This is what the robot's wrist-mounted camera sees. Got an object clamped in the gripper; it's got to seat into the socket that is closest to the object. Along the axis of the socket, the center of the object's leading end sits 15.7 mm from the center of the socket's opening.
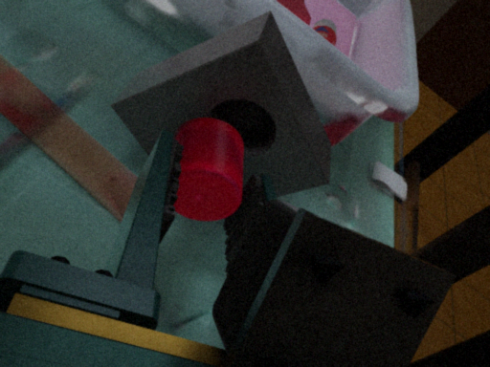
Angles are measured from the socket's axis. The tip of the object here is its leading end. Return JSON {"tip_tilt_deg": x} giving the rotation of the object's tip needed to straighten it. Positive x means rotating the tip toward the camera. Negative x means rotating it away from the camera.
{"tip_tilt_deg": -3}
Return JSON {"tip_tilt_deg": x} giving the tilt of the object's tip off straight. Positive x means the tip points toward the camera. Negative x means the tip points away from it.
{"tip_tilt_deg": 3}
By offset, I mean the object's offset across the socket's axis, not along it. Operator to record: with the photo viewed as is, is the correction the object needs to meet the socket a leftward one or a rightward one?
Rightward
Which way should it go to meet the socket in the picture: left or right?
Right
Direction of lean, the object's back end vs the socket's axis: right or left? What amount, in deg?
9° right
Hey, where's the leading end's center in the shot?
(208, 144)
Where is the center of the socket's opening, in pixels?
(240, 129)
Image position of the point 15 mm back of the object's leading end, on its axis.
(204, 170)
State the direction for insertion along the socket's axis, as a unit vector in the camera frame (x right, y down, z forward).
[0.19, -0.65, 0.74]
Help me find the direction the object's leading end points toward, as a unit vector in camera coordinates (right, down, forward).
[0.05, -0.73, 0.68]
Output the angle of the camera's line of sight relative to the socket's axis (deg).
35
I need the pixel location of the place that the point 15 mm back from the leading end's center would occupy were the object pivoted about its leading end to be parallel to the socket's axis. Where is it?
(198, 167)
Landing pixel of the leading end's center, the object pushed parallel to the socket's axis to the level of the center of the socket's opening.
(217, 124)
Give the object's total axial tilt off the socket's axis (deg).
10
